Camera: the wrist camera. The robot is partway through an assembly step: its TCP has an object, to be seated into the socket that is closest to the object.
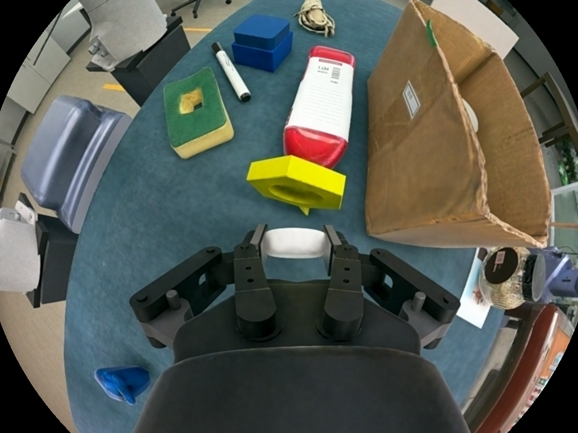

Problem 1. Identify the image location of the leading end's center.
[295, 234]
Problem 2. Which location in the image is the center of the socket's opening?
[296, 195]
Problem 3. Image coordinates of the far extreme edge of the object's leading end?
[294, 239]
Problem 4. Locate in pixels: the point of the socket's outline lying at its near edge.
[297, 187]
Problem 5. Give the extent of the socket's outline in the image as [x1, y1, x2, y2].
[268, 185, 324, 204]
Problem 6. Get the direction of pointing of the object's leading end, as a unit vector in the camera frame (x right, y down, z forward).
[0.03, -0.96, 0.28]
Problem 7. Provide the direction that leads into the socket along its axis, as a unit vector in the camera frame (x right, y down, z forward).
[0.22, -0.96, 0.15]
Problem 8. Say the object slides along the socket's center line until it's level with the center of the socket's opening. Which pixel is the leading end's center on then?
[304, 196]
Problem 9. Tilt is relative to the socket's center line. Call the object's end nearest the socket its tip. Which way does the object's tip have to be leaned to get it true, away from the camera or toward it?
Toward
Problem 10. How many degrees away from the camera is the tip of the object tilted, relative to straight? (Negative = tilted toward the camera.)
7.5°
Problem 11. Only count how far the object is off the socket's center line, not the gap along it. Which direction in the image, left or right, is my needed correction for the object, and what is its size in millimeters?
Left, 5.5 mm
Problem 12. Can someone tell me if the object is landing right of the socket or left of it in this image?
It's landing right of it.
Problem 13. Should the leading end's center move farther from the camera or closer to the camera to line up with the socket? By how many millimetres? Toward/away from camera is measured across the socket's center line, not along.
Hard to tell from this view: somewhere between 1.0 mm closer and 11.0 mm farther. A closer look or another angle would help.
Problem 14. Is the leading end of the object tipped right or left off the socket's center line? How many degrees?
11.2° left
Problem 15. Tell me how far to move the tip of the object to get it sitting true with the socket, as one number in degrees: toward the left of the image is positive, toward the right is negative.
-11.2°
